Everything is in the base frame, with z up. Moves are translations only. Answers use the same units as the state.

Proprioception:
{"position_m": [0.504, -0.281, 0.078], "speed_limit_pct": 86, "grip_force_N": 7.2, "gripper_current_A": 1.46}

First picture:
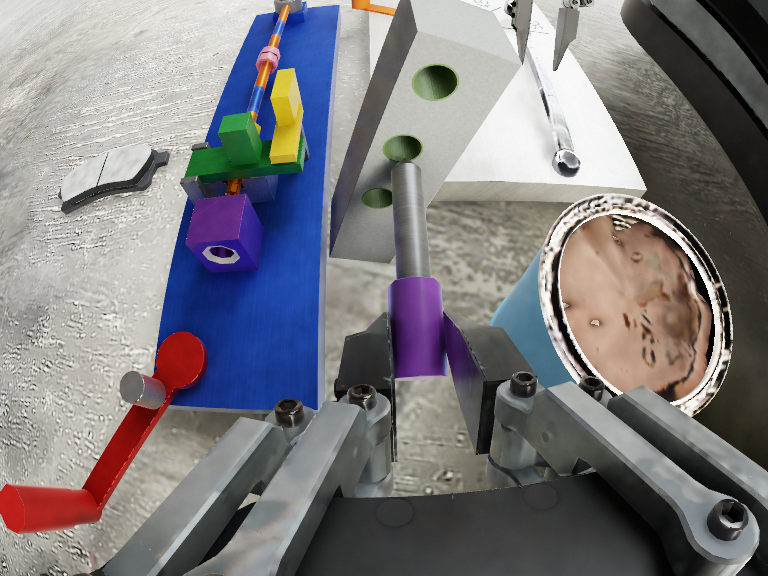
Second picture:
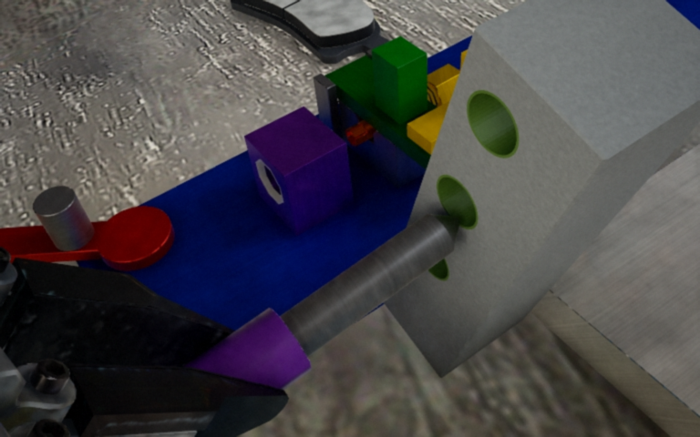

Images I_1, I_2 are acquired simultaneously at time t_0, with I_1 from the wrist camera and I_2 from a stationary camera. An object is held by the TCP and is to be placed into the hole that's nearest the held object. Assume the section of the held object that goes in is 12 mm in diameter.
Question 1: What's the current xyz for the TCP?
[0.504, -0.281, 0.078]
